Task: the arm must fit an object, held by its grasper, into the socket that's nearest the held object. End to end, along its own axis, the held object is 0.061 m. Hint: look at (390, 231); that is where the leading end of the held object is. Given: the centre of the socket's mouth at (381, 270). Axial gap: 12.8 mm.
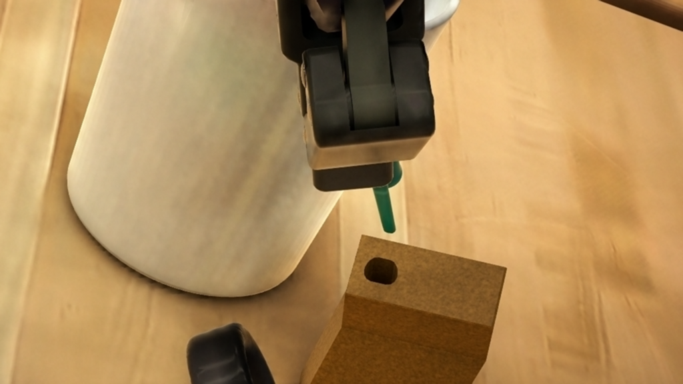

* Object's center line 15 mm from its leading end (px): (384, 203)
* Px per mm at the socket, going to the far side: 2.9
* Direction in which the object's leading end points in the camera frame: [0.13, 0.54, 0.83]
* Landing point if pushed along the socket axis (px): (387, 255)

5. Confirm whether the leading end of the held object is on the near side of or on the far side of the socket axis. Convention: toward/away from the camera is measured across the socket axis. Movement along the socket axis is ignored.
Far side

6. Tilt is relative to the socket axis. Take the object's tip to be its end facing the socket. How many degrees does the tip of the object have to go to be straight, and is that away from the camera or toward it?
3°, toward the camera

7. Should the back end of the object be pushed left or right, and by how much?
Right, 10°

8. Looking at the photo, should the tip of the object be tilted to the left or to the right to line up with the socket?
To the left.
